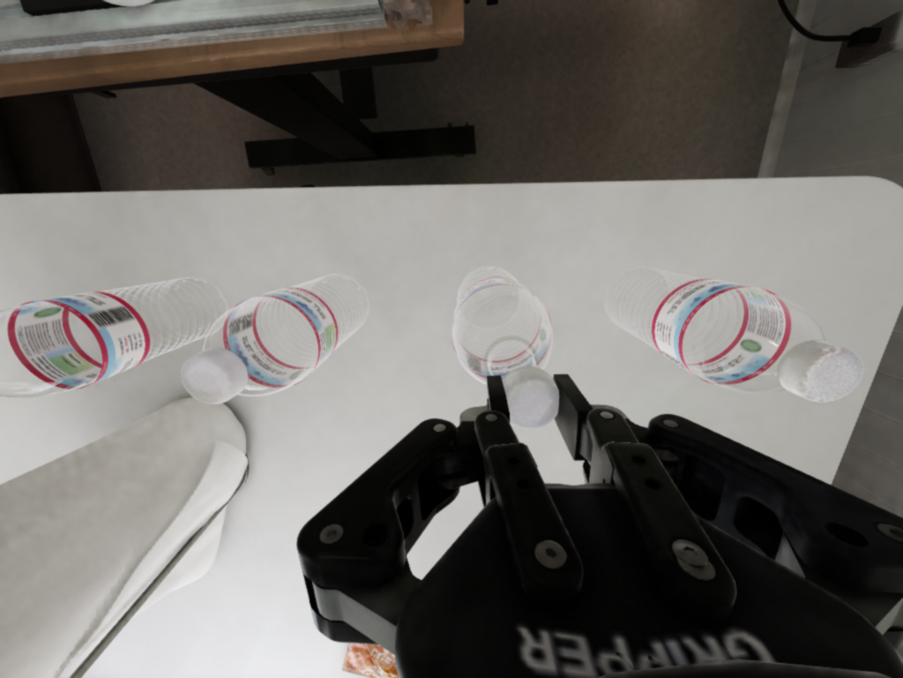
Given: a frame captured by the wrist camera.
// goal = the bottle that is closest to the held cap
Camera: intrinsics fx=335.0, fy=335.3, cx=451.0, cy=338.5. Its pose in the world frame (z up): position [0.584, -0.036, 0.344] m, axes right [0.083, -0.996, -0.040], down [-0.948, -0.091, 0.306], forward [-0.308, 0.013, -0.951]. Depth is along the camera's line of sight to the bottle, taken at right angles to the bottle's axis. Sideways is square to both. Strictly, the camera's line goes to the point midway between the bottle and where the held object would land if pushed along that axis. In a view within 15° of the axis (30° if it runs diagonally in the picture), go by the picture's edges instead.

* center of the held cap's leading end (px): (526, 392)
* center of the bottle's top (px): (513, 369)
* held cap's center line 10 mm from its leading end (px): (530, 402)
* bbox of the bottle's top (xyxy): [490, 348, 537, 390]
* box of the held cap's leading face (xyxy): [497, 365, 556, 418]
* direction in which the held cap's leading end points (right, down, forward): [0.06, -0.28, 0.96]
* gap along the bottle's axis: 0.0017 m
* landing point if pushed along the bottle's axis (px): (526, 391)

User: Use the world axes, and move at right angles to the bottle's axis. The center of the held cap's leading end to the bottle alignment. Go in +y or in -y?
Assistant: +y

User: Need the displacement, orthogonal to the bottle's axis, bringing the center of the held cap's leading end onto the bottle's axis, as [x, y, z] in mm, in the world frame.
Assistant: [10.6, 7.8, 0.0]

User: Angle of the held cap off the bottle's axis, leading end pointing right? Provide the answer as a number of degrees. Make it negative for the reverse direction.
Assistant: 0

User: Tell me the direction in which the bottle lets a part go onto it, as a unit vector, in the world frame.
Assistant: [0.00, 0.00, -1.00]

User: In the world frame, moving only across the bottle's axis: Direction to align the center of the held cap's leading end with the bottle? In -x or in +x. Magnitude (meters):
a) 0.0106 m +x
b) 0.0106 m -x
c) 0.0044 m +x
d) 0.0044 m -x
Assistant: a

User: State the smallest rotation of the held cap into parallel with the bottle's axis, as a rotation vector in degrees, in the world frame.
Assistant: [1, -1, 0]

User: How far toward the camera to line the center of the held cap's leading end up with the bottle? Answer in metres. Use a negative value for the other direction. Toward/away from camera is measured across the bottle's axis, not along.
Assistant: 0.0130

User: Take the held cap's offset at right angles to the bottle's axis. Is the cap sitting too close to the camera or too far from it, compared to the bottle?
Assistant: Too far

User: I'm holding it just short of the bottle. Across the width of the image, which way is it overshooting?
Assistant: To the right.
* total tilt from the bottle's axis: 2°
